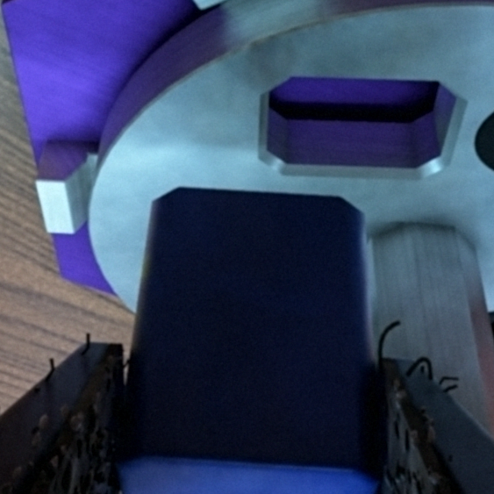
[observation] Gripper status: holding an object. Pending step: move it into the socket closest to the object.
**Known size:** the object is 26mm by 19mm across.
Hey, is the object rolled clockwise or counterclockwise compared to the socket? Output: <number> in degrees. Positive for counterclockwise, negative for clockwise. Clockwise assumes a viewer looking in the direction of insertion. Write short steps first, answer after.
Across its leading end, its midline runs from (154, 223) to (357, 236)
Matched to the socket, that would run from (155, 225) to (357, 234)
So it's rolled about 1° clockwise
Final answer: -1

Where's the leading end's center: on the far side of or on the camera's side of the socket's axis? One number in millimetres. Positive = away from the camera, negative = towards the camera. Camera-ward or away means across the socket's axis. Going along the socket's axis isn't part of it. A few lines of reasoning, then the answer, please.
Leading end at (255, 230), socket at (358, 131)
Gap along the axis ≈ 21.2 mm
Pushed straight in, it lands at (258, 107)
Its miss has a component of 26.7 px towards the camera
Scale that way ≈ 4.47 px/mm
Offset = 26.7 / 4.47 = 6.0 mm
Final answer: -6.0

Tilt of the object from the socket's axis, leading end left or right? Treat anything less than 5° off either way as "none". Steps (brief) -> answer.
Leading end at (255, 230)
30 mm back along its center line: (246, 479)
If it were straight, that would be at (249, 478)
The difference has a component of 3.9 px left
At about 9.71 px/mm, that's 3.9 / 9.71 = 0.4 mm
Its tail end leans asin(0.4 / 30) = 1° that way, so its leading end points right
Final answer: none

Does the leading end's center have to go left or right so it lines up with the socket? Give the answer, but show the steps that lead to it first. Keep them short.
Leading end at (255, 230), socket at (358, 131)
Gap along the axis ≈ 21.2 mm
Pushed straight in, it lands at (258, 107)
Its miss has a component of 98.5 px left
Scale that way ≈ 6.78 px/mm
Offset = 98.5 / 6.78 = 14.5 mm
Final answer: Right

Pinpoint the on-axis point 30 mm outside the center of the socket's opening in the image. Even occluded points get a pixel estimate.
(374, 316)

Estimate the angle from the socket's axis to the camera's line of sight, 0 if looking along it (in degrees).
50

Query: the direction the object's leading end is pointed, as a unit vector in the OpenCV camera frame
[0.06, -0.70, 0.71]

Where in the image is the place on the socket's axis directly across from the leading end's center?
(369, 254)
